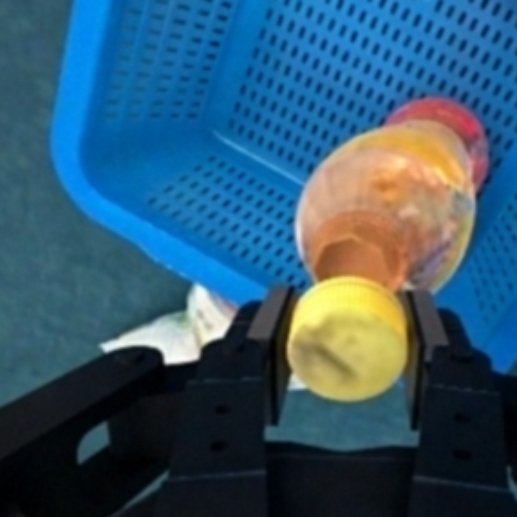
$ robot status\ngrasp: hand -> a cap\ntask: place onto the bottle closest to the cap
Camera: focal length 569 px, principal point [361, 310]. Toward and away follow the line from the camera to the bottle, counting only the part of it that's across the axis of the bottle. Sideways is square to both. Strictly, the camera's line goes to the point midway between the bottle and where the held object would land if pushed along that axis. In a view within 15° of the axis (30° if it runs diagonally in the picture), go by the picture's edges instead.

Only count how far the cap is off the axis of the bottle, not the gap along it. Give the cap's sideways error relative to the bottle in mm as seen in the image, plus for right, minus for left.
+7.5 mm
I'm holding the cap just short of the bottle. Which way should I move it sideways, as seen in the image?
Left.
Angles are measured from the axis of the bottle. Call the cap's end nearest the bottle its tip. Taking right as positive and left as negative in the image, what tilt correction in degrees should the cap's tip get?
13.7°
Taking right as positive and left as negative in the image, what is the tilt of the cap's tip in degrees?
-13.7°
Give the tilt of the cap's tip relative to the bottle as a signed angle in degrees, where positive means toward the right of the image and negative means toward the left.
-13.7°
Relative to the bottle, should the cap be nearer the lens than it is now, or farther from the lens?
Nearer
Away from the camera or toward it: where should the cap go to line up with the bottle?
Toward it
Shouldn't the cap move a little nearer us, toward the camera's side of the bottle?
Yes
